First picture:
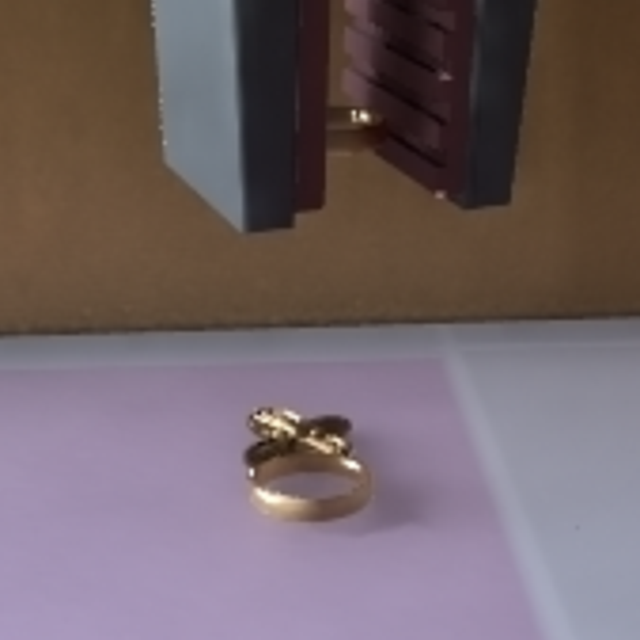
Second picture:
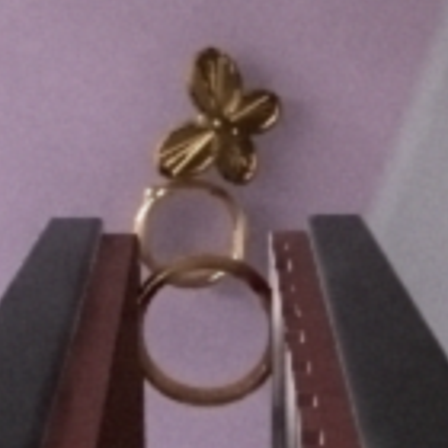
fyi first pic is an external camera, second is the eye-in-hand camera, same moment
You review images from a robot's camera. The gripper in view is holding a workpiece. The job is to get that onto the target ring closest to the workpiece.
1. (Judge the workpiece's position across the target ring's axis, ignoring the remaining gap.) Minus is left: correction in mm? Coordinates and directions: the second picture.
-2.6 mm
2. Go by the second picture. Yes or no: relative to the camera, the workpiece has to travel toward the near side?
No
